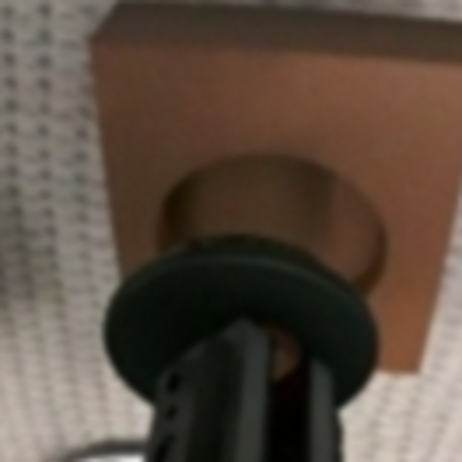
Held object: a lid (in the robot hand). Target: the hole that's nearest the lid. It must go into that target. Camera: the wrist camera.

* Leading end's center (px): x=243, y=314
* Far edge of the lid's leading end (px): x=233, y=379
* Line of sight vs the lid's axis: 47.2°
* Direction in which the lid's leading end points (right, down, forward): [0.00, -0.57, 0.82]
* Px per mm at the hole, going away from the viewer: 2.9
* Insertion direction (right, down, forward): [0.06, -0.57, 0.82]
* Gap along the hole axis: 29.0 mm
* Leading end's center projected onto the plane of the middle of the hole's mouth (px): x=257, y=231
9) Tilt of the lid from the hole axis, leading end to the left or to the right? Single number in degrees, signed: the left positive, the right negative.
3.5
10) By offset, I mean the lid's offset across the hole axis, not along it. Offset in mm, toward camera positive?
5.8 mm
